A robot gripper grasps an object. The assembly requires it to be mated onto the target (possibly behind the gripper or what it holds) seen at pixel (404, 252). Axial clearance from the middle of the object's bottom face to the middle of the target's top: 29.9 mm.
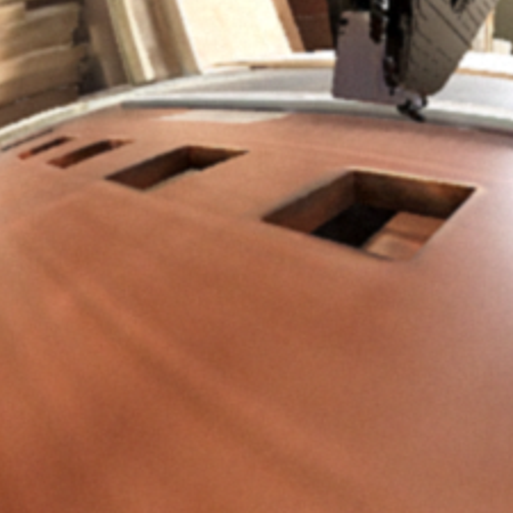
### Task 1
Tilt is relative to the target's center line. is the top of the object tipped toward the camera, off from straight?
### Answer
no

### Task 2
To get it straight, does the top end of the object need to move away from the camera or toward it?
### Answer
Toward

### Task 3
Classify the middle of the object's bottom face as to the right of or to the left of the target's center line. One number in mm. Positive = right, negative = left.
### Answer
-3.9

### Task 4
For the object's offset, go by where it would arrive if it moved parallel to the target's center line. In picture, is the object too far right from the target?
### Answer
No

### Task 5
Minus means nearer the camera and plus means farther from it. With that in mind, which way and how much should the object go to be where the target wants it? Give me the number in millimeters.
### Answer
+6.6 mm

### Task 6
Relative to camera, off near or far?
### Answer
Near

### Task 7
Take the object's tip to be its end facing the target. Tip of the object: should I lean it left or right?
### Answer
Right.

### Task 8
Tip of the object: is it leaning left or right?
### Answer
Left.
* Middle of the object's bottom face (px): (382, 104)
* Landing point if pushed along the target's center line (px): (383, 270)
